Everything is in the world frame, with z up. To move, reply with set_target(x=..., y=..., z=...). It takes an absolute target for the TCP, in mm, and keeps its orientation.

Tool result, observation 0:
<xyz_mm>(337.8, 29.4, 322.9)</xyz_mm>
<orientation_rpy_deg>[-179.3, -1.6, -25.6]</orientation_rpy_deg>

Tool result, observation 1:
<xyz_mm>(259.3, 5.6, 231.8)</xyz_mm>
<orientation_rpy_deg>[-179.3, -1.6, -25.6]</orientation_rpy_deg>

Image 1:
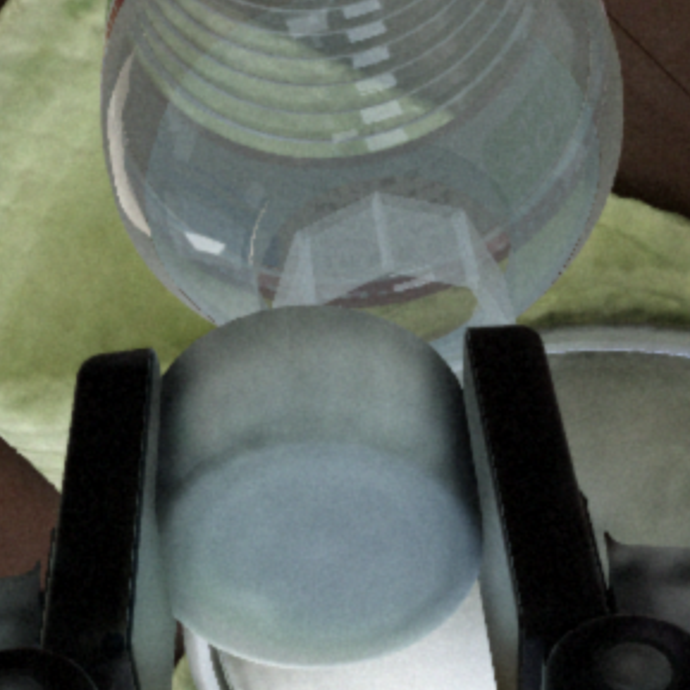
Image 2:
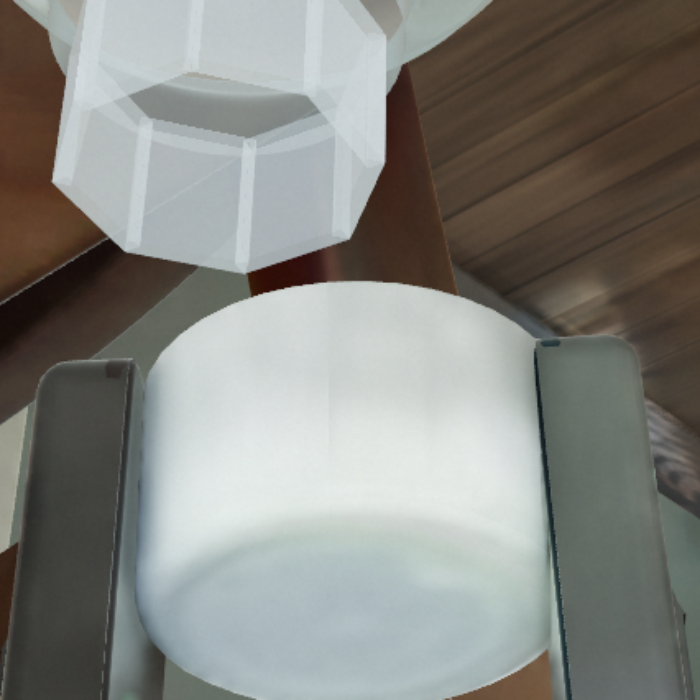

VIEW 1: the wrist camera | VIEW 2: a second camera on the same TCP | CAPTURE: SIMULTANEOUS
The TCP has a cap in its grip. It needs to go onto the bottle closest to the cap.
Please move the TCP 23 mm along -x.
set_target(x=236.3, y=5.6, z=231.8)
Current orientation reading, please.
[-179.3, -1.6, -25.6]
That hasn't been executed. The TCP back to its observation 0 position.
set_target(x=337.8, y=29.4, z=322.9)
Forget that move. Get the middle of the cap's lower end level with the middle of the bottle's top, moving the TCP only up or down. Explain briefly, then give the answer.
Now at (259.3, 5.6, 231.8)
Move by (0.0, 0.0, -17.4)
x: 259.3 + 0.0 = 259.3
y: 5.6 + 0.0 = 5.6
z: 231.8 - 17.4 = 214.4
Answer: set_target(x=259.3, y=5.6, z=214.4)
